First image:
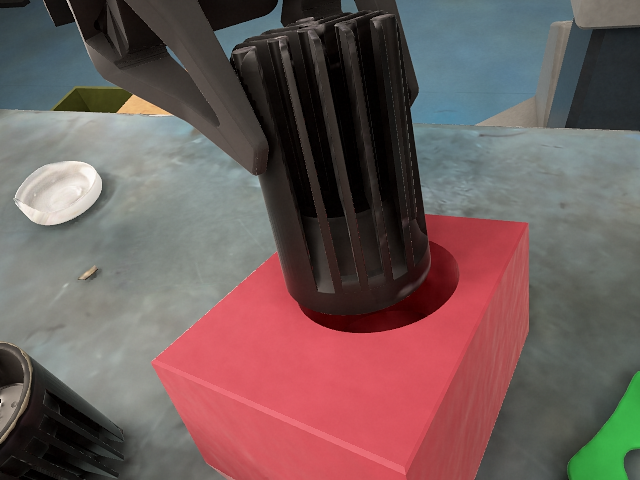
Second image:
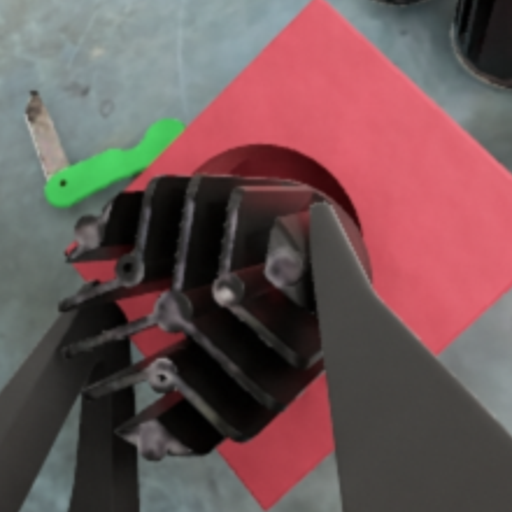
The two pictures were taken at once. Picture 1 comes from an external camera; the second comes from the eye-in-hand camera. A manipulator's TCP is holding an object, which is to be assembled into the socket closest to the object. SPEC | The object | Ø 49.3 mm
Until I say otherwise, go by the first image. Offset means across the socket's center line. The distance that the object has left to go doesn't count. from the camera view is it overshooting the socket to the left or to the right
to the left
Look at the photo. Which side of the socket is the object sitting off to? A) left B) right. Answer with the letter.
A
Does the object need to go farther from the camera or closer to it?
Closer to the camera, by 6.4 mm.
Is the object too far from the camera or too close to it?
Too far from the camera, by 6.4 mm.
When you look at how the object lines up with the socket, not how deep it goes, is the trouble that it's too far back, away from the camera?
Yes
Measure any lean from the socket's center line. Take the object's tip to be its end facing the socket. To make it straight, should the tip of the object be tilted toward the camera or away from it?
The tip should be tilted 3° toward the camera.
